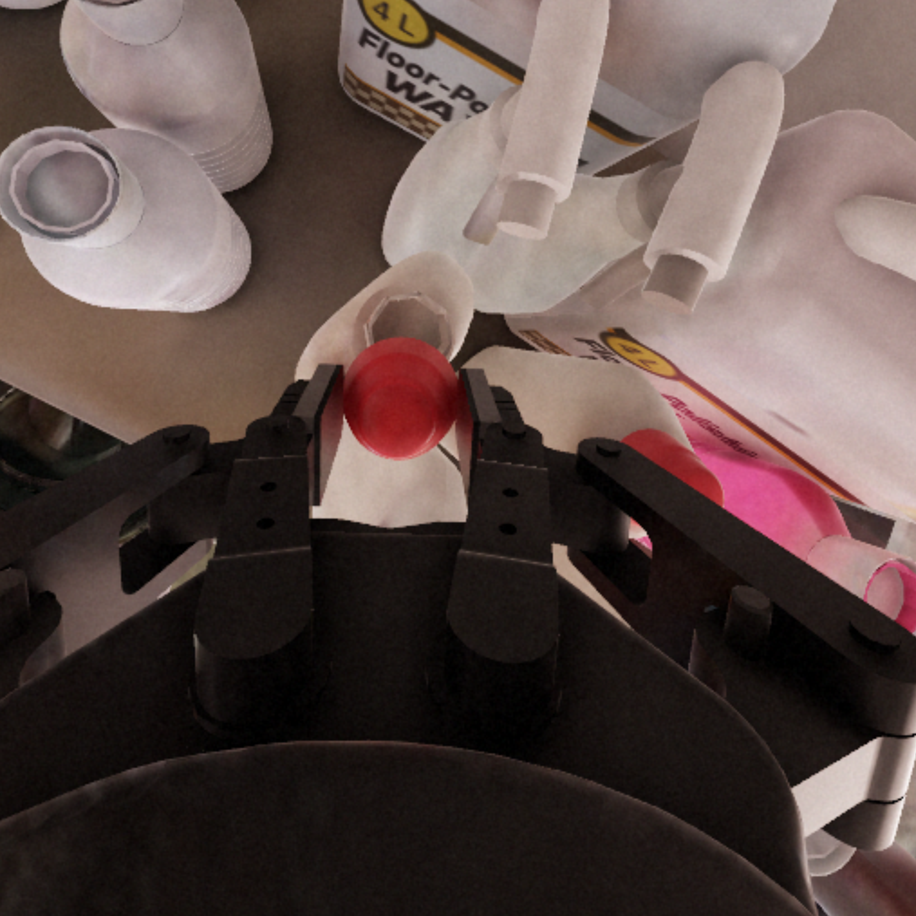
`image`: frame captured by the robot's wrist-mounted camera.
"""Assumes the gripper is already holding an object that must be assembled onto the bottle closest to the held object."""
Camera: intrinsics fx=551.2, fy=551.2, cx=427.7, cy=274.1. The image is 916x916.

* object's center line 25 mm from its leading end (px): (398, 415)

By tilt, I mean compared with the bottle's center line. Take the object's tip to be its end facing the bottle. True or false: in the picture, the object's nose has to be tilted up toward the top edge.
False
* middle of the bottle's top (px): (410, 334)

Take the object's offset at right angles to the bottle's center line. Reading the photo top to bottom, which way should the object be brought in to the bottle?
Toward the top
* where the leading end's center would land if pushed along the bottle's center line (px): (396, 391)

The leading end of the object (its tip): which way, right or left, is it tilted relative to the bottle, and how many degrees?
Right, 10°

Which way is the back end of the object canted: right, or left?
It's canted left.
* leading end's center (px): (400, 395)
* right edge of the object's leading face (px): (459, 396)
